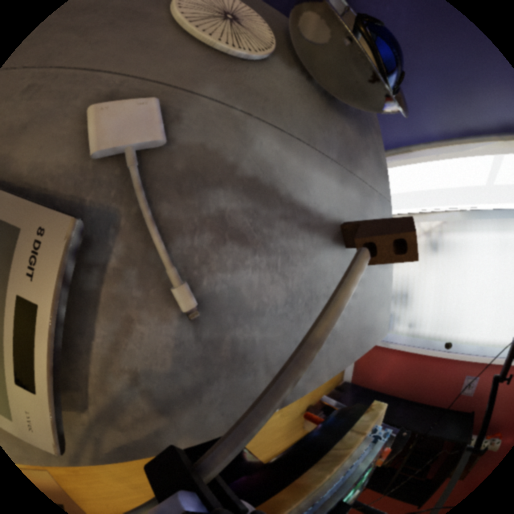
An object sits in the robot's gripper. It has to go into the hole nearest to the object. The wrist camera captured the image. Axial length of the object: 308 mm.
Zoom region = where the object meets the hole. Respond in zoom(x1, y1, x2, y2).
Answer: zoom(310, 200, 410, 300)
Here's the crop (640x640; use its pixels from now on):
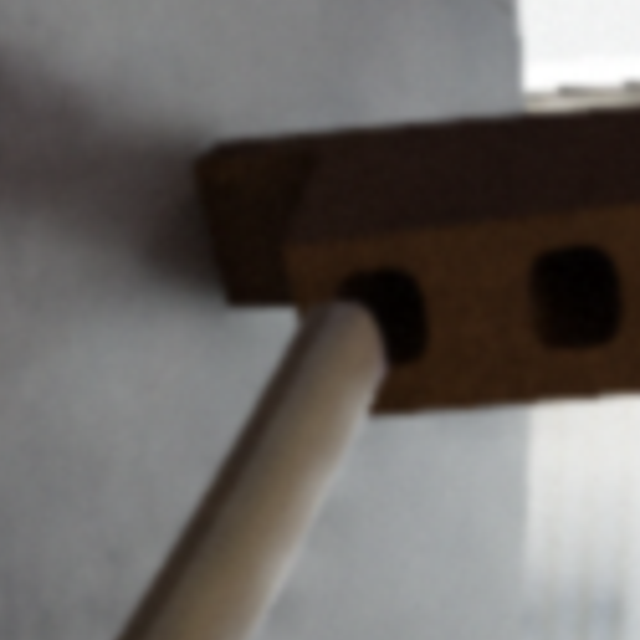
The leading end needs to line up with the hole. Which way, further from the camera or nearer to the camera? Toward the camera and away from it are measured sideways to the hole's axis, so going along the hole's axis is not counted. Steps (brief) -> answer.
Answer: Leading end at [348, 338], hole at [381, 318]
Gap along the axis ≈ 15.6 mm
Pushed straight in, it lands at [366, 278]
Its miss has a component of 33.8 px nearer to the camera
Scale that way ≈ 7.59 px/mm
Offset = 33.8 / 7.59 = 4.5 mm
So: Further
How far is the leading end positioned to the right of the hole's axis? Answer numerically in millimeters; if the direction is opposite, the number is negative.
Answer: -3.0
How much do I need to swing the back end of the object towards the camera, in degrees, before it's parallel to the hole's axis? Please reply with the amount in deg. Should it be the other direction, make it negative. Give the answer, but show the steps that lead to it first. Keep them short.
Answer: Leading end at [348, 338]
30 mm back along its center line: [243, 524]
If it were straight, that would be at [299, 486]
The difference has a component of 60.6 px further from the camera
At about 8.85 px/mm, that's 60.6 / 8.85 = 6.8 mm
Its back end leans asin(6.8 / 30) = 13° that way, so its leading end points nearer to the camera
So: 13
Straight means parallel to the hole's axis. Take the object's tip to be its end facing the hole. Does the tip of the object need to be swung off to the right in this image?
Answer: No.
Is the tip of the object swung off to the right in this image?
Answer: Yes.
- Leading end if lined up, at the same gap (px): [363, 381]
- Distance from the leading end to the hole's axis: 5.4 mm
